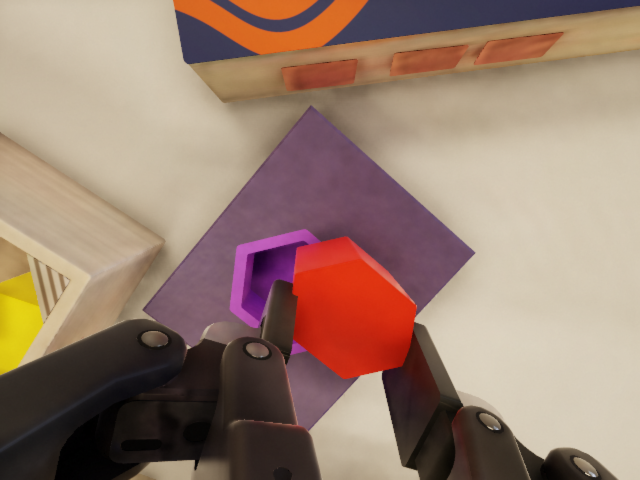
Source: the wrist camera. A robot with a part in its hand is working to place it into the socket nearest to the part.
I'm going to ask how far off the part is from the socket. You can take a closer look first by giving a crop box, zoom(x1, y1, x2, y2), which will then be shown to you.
zoom(160, 170, 470, 480)
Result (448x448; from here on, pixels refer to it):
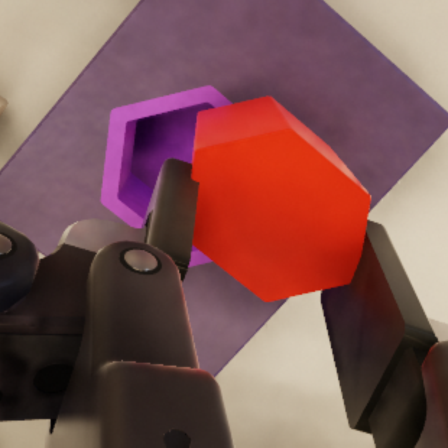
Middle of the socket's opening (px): (196, 179)
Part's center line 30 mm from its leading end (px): (272, 201)
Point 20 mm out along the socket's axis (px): (193, 205)
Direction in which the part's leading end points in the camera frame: [-0.04, -0.17, 0.98]
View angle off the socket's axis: 18°
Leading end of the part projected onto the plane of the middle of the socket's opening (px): (259, 160)
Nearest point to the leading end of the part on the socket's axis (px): (196, 181)

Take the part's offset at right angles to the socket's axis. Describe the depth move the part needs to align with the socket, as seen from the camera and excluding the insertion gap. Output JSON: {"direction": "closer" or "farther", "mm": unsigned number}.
{"direction": "farther", "mm": 4.2}

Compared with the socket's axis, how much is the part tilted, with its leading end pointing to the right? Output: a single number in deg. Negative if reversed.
-1

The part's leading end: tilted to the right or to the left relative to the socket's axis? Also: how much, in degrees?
Left, 1°
